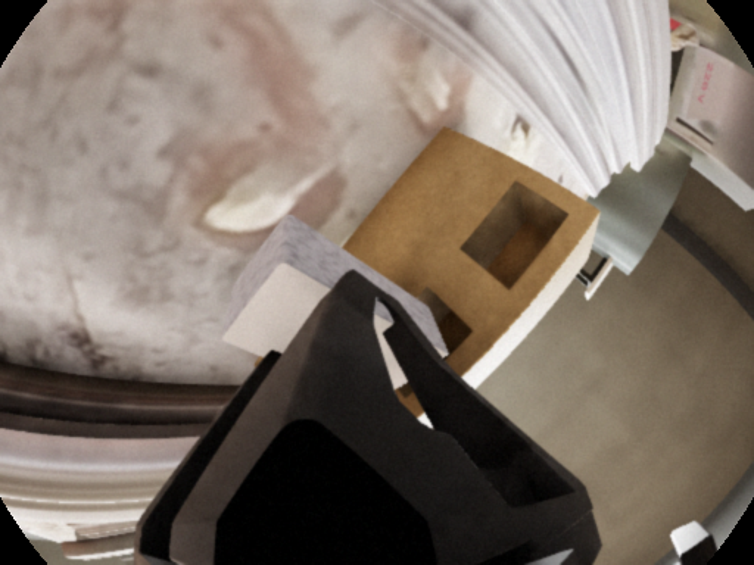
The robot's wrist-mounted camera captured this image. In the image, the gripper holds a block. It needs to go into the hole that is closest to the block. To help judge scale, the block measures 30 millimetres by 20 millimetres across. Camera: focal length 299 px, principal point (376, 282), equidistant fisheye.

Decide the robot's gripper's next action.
Swing the block's back end 13 deg toward the bottom of the picture and 16 deg nearer to the camera, pivoting on its leading end. Turn it 13 deg anticlockwise, as seen from its back end. Move the block 5 mm toward the top of the picture. Then guide it straight in.
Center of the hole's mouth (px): (416, 342)
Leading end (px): (406, 354)
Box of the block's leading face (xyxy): [371, 308, 450, 399]
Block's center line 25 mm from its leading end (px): (351, 328)
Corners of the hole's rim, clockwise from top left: (427, 285), (473, 330), (405, 399), (368, 351)
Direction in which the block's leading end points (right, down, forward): [0.70, 0.45, 0.56]
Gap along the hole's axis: 5 mm
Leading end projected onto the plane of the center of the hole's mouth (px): (413, 354)
